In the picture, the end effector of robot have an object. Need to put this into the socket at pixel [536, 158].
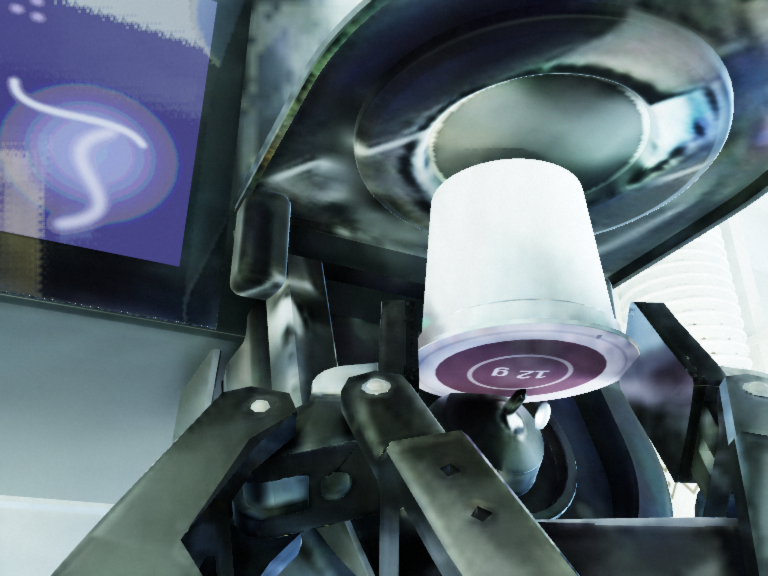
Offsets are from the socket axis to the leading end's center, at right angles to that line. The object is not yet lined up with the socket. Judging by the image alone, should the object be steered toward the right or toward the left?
Toward the right
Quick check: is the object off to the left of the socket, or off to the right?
It's off to the left.
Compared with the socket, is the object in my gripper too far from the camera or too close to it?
It's too far from the camera.
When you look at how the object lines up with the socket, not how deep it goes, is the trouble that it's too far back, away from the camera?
Yes
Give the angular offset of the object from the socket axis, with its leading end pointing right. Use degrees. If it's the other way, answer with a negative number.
0
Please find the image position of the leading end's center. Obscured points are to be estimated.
[505, 200]
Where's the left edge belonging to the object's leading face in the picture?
[431, 208]
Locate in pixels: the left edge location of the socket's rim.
[420, 173]
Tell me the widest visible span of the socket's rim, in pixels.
243
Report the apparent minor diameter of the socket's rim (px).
141
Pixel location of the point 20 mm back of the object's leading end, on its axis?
[511, 272]
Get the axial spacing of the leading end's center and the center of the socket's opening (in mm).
2.7
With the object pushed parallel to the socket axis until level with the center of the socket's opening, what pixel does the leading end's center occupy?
[504, 191]
